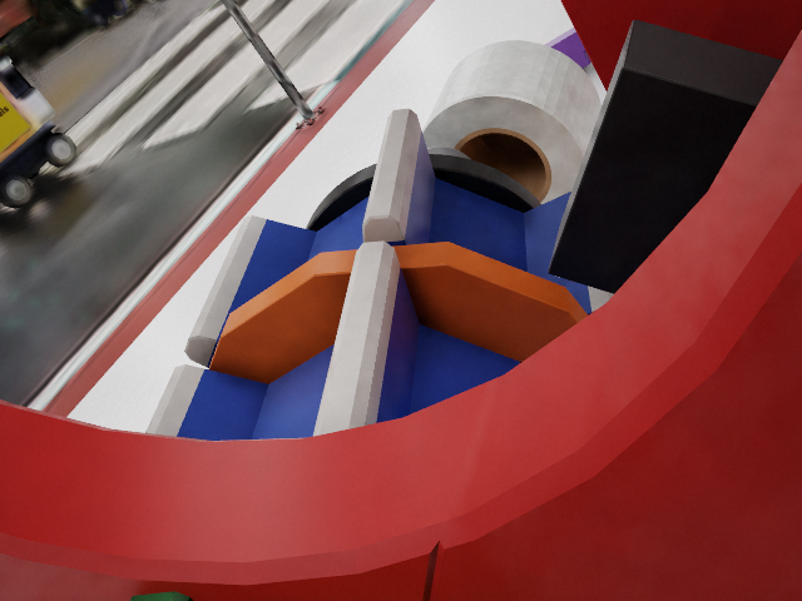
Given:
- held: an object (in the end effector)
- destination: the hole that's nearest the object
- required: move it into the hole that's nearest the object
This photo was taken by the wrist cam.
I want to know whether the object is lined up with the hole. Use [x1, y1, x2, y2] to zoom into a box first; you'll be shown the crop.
[260, 40, 630, 410]
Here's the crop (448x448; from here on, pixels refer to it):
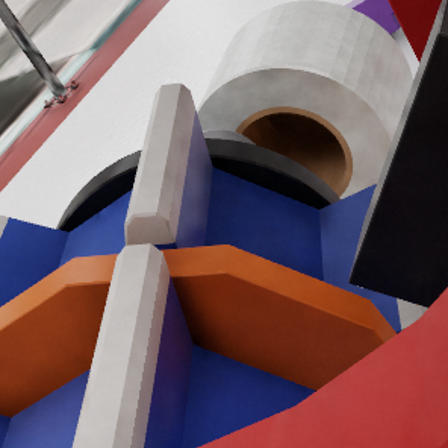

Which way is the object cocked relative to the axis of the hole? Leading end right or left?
Left

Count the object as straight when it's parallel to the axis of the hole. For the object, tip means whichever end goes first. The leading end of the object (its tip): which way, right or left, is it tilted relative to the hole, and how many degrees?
Left, 8°

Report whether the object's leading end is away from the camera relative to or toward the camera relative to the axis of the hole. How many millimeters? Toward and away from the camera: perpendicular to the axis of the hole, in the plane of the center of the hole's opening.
Away, 5.0 mm

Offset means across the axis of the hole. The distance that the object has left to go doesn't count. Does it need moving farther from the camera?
No.

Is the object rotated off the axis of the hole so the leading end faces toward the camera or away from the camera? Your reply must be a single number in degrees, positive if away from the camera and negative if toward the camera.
12

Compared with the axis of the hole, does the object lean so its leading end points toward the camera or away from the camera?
Away
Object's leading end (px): [219, 171]
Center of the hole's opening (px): [289, 161]
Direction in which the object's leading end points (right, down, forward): [0.08, -0.55, 0.83]
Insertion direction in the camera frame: [0.27, -0.65, 0.71]
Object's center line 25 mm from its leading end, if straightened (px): [183, 255]
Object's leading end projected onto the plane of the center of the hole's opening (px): [224, 159]
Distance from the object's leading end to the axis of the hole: 12.4 mm
